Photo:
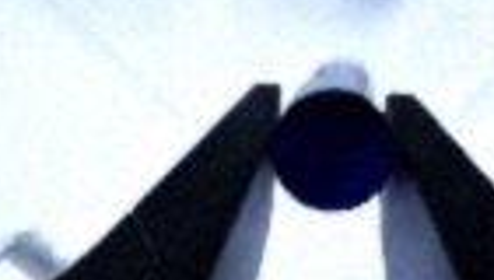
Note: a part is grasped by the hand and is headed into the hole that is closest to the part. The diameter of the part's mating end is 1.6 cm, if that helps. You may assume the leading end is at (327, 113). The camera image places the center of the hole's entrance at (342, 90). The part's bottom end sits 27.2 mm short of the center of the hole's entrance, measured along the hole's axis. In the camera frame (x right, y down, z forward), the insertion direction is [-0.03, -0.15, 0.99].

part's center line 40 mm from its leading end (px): (329, 139)
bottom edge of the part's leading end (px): (327, 151)
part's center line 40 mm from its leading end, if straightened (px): (345, 167)
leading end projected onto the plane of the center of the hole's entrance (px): (320, 92)

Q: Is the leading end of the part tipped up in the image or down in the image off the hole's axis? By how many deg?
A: down, 5.8°

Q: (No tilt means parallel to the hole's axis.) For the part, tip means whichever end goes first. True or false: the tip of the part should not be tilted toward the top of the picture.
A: False

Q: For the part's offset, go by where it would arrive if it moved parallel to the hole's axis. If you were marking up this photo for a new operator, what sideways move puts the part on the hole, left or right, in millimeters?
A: Right, 5.5 mm

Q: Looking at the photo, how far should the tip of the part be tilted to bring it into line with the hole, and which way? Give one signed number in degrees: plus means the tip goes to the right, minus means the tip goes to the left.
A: -3.2°

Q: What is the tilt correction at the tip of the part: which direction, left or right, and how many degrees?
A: Left, 3.2°
